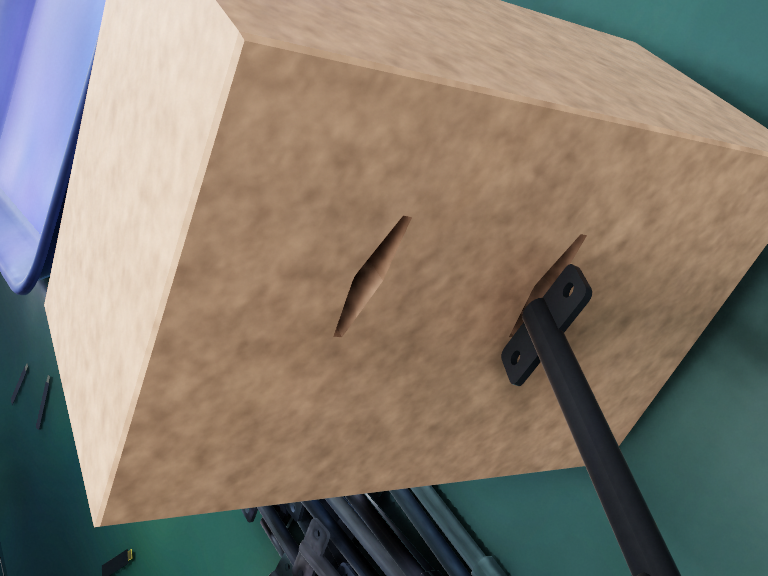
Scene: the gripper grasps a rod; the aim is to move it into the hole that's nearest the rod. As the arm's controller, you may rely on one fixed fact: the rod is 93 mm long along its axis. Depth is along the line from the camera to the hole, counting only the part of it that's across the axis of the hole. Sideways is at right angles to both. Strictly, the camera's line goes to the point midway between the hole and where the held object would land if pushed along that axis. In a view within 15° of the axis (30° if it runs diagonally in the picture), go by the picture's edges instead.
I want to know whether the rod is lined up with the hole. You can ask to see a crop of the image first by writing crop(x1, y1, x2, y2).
crop(298, 106, 768, 576)
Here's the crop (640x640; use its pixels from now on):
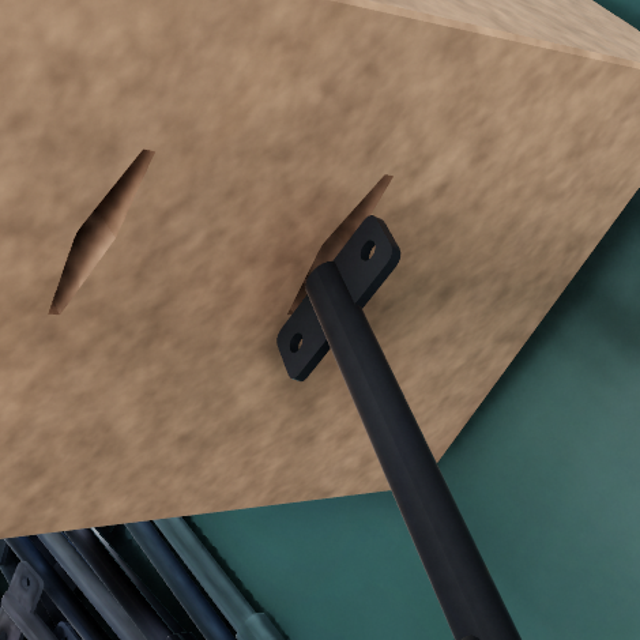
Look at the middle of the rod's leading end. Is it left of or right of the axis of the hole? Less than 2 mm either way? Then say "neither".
left
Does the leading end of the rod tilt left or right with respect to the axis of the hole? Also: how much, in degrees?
right, 10.4 deg
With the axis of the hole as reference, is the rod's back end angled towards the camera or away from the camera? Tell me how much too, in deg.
towards, 15.9 deg
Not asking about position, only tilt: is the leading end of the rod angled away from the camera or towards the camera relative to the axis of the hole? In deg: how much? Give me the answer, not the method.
away, 15.9 deg
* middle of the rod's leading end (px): x=322, y=277
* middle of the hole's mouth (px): x=336, y=247
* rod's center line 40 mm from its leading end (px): x=467, y=595
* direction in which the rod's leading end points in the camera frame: [-0.12, -0.58, 0.81]
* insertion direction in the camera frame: [-0.42, -0.61, 0.67]
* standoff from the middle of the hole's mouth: 2 mm
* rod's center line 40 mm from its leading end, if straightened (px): x=594, y=590
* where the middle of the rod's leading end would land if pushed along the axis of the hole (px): x=311, y=264
